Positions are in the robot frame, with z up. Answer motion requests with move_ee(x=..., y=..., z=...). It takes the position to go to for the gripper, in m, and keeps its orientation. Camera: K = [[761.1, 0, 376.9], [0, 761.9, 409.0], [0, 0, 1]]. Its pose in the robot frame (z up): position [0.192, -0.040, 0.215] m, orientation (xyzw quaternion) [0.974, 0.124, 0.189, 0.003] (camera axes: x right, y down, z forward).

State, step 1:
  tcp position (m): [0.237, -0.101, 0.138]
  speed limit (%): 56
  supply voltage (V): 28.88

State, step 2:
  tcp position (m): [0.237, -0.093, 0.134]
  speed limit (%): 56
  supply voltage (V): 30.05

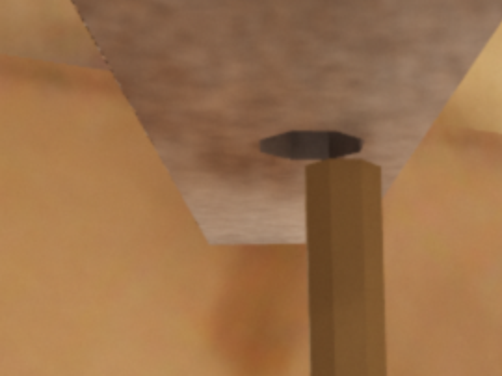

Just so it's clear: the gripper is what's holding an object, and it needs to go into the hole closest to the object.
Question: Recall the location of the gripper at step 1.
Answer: [0.237, -0.101, 0.138]

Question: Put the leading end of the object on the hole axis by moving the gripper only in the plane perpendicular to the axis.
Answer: move_ee(x=0.235, y=-0.094, z=0.129)
